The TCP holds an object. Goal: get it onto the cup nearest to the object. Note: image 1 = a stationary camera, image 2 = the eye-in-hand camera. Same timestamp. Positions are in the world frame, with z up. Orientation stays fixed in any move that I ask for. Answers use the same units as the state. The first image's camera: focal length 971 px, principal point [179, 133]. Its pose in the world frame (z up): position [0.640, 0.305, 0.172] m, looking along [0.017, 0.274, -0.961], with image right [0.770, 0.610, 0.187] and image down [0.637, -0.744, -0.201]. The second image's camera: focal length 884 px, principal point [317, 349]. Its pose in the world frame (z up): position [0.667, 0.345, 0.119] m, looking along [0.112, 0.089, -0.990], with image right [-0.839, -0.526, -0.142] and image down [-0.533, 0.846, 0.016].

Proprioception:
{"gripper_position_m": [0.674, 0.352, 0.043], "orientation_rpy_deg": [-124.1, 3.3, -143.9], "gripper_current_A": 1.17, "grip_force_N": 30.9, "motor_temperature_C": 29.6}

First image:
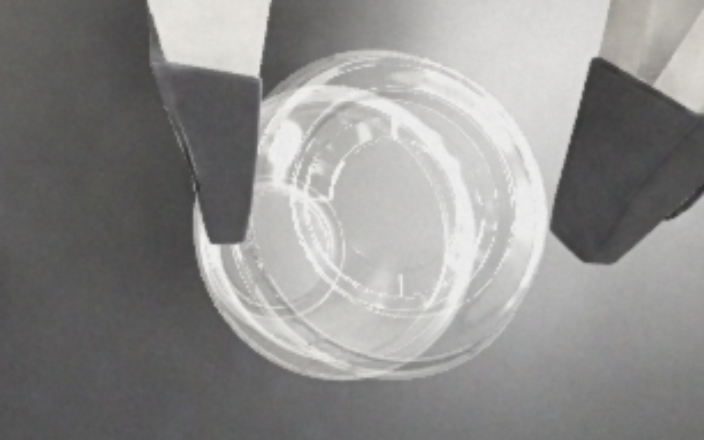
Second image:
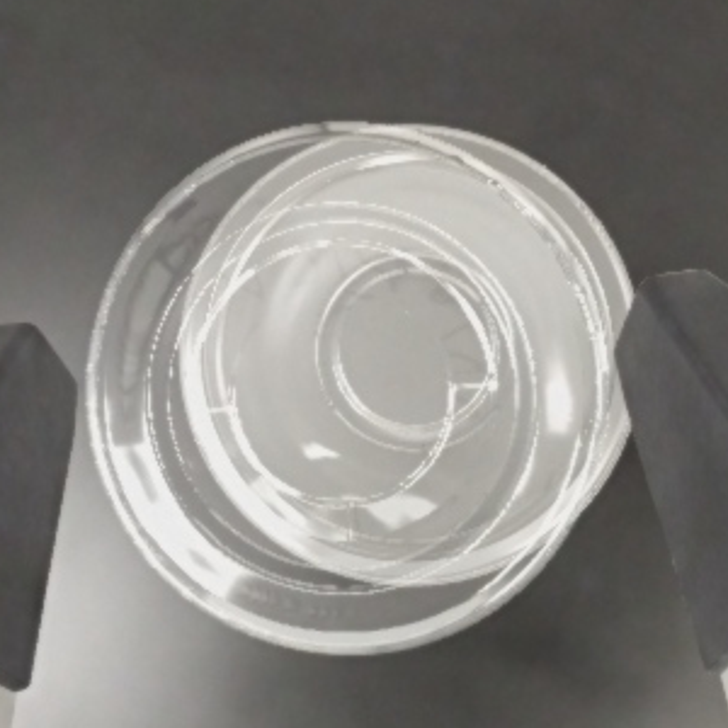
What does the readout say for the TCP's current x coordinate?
0.674

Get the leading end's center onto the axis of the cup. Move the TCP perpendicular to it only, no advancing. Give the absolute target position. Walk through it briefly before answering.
Now at [0.674, 0.352, 0.043]
Move by [-0.003, -0.005, 0.000]
x: 0.674 - 0.003 = 0.671
y: 0.352 - 0.005 = 0.347
z: 0.043 + 0.000 = 0.043
So: [0.671, 0.347, 0.043]

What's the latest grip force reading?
30.9 N
